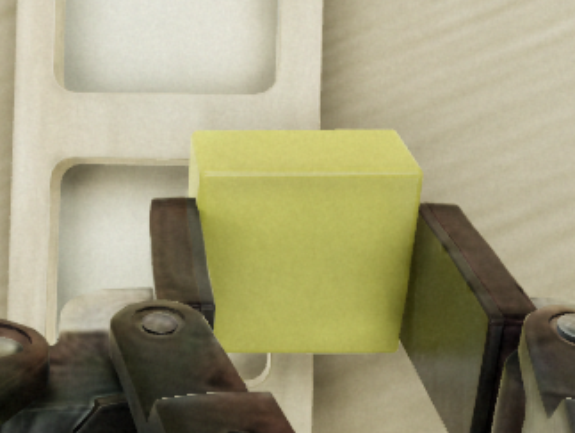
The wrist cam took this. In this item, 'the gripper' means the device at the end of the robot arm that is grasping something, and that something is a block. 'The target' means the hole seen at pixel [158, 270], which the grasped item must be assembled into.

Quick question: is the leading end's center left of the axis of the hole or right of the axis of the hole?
right
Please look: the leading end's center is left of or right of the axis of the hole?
right
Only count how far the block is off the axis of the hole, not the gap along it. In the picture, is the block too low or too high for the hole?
It's too high in the picture.
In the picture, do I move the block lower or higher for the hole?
Move it lower in the picture.
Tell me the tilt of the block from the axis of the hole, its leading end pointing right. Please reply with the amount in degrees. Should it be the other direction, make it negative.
-6
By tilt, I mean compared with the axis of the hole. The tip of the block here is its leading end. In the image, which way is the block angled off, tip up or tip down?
Tip up
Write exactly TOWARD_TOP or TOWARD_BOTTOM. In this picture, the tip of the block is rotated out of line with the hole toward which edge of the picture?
TOWARD_TOP
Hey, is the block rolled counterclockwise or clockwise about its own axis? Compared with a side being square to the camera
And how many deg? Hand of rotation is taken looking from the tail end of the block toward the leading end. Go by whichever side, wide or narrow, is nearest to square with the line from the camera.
clockwise, 22 degrees
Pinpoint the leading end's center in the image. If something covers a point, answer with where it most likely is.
(285, 217)
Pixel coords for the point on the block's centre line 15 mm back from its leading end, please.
(301, 262)
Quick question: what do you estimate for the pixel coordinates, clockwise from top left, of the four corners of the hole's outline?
(51, 156), (276, 161), (270, 389), (43, 377)
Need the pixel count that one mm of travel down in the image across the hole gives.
5.7
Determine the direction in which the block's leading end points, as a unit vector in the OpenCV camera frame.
[0.03, -0.44, 0.90]
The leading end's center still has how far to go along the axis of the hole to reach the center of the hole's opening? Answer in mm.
Hard to tell when looking along the axis: roughly 5 to 26 mm. A look from the side would help.
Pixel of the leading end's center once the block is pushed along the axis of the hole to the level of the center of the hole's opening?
(280, 221)
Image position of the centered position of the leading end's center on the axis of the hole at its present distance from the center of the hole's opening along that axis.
(154, 271)
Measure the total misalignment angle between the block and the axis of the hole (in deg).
29 degrees
